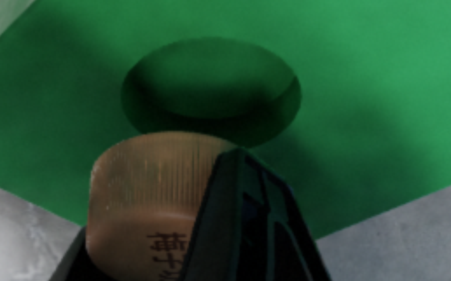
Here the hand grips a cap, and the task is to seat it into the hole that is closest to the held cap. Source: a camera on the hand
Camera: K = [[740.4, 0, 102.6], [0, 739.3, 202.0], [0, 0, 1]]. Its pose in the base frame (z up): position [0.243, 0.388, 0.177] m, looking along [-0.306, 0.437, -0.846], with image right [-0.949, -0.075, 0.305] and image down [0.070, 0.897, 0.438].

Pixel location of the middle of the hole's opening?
(209, 101)

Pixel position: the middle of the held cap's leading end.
(176, 181)

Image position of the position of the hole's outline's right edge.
(300, 104)

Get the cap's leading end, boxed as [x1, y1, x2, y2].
[91, 130, 264, 223]

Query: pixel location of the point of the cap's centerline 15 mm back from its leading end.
(174, 258)

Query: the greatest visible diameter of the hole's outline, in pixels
181 px

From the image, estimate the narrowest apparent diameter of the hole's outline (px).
117 px

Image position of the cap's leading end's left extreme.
(91, 179)

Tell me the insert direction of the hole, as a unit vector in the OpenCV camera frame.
[0.10, -0.84, 0.53]

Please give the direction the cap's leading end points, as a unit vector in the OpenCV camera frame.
[0.08, -0.86, 0.51]

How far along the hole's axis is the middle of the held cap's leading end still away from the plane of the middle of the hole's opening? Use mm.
15.3 mm

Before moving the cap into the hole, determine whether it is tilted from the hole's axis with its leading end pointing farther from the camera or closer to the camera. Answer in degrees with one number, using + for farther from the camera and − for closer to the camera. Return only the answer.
-1.5

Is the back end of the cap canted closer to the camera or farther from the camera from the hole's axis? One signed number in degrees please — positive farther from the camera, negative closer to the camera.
1.5

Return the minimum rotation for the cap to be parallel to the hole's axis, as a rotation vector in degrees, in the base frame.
[1, 1, -1]

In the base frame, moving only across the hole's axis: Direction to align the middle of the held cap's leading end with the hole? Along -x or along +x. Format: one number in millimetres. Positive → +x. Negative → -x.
-3.6

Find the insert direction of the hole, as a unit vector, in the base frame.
[-0.31, -0.53, -0.79]

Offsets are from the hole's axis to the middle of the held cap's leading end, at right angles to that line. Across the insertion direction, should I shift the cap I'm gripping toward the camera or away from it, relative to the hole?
I should shift it toward the camera.

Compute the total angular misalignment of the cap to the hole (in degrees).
1.9°
